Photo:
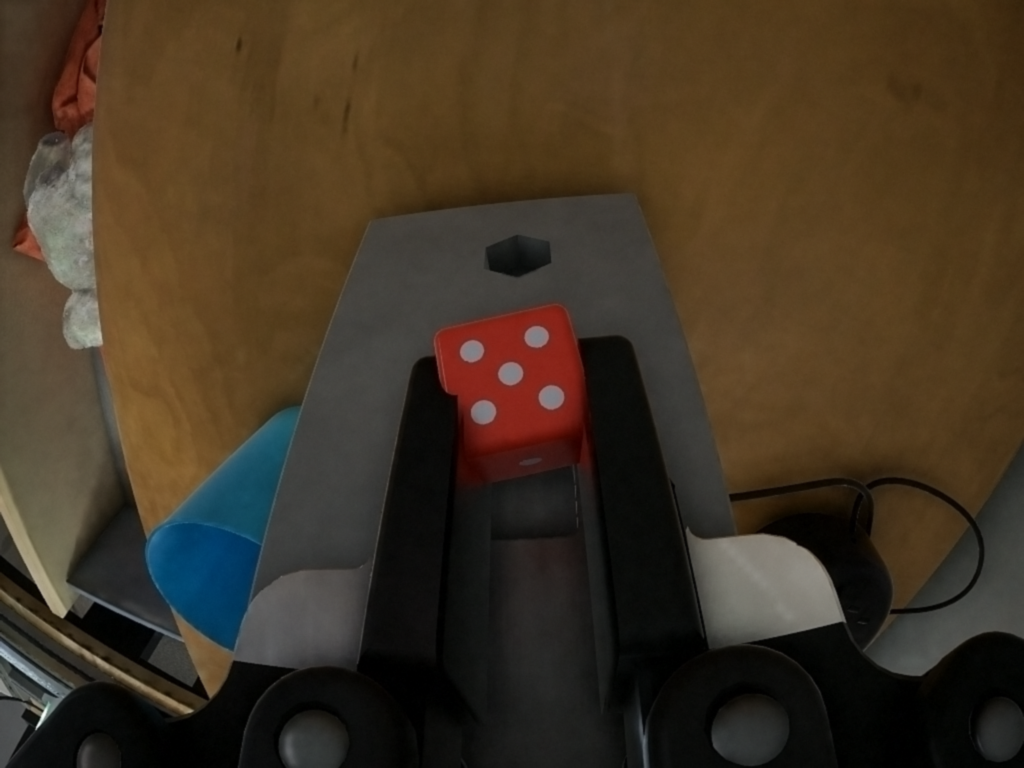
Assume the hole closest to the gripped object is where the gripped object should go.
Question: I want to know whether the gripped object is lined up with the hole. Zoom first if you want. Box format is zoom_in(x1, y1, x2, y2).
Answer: zoom_in(330, 230, 730, 630)
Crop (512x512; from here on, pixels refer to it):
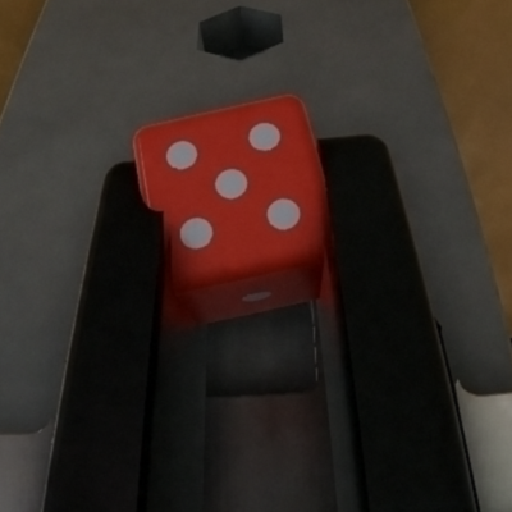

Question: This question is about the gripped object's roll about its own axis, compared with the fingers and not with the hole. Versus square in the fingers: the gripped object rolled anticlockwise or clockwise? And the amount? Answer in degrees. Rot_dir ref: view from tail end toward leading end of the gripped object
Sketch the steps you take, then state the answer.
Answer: Across its leading end, its midline runs from (172, 258) to (318, 226)
Square in the fingers, that would run from (171, 248) to (320, 236)
So it's rolled about 8° anticlockwise
Answer: Anticlockwise, 8 degrees

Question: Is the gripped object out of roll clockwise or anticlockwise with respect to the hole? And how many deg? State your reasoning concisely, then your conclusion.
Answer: Across its leading end, its midline runs from (172, 258) to (318, 226)
Matched to the hole, that would run from (171, 247) to (320, 238)
So it's rolled about 10° anticlockwise
Answer: Anticlockwise, 10 degrees

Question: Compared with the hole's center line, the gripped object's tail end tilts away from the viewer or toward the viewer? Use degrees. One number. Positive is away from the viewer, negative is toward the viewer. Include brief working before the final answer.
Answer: If it were straight, the gripped object would be seen about 38° from end-on
It's seen about 19° from end-on
Its tail end leans 38 - 19 = 19° toward the viewer, so its leading end points away from the viewer
Answer: -19
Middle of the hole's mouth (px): (239, 329)
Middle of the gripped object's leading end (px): (245, 242)
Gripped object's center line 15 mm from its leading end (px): (231, 185)
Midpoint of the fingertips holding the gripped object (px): (252, 223)
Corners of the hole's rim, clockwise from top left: (171, 273), (309, 264), (318, 391), (162, 398)
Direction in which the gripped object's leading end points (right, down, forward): [0.09, 0.37, 0.92]
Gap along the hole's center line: 16.5 mm
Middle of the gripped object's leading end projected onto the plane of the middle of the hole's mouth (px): (259, 326)
